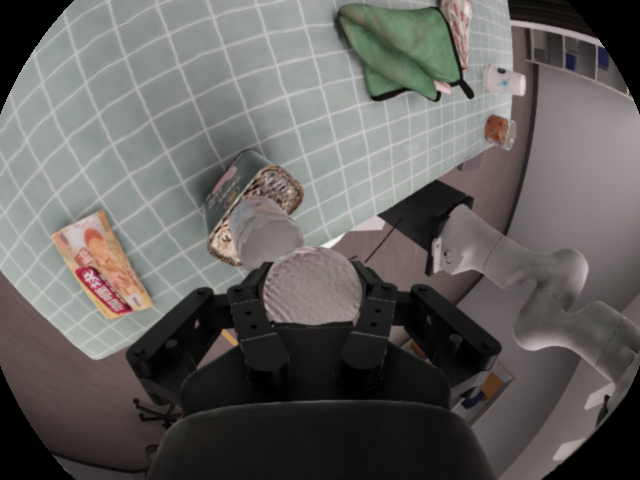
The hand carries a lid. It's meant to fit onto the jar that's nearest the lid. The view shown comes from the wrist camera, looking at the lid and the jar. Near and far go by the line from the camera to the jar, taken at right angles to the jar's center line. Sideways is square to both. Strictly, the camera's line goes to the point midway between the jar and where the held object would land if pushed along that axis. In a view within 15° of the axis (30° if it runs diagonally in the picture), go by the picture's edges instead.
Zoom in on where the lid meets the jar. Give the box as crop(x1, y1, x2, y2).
crop(230, 170, 400, 340)
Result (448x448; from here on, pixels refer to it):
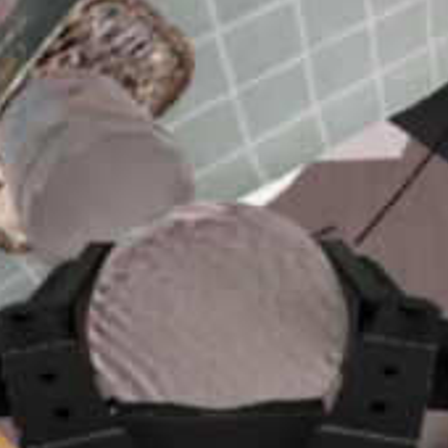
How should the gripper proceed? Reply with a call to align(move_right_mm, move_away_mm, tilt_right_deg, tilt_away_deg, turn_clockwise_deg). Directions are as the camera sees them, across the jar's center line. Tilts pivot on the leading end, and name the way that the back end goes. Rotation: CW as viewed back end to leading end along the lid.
align(-6.8, -2.8, 18, 26, 0)
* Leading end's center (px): [217, 315]
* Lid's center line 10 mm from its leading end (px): [217, 340]
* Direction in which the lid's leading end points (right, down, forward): [-0.04, -0.33, 0.94]
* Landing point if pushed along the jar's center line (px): [139, 205]
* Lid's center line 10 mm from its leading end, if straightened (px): [239, 345]
